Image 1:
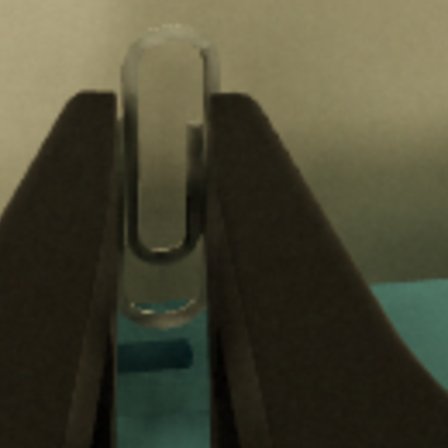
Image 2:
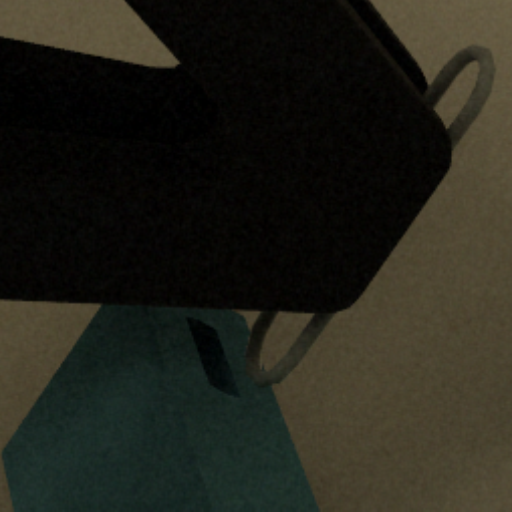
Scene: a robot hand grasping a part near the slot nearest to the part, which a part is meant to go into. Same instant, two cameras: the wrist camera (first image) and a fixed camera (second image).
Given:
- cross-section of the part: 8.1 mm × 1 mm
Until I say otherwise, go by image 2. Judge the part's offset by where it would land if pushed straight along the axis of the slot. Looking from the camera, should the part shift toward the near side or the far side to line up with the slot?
Far side

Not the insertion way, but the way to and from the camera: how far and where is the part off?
2 mm too close to the camera

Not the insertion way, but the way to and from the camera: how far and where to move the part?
2 mm farther from the camera

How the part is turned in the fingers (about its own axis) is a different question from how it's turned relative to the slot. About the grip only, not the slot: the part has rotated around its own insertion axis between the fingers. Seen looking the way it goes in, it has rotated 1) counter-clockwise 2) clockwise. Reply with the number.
1

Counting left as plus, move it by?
3 mm

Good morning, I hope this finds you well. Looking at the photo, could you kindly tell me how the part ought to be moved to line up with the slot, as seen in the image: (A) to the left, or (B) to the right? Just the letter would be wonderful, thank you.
A

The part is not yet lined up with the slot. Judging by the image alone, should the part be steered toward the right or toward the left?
Toward the left
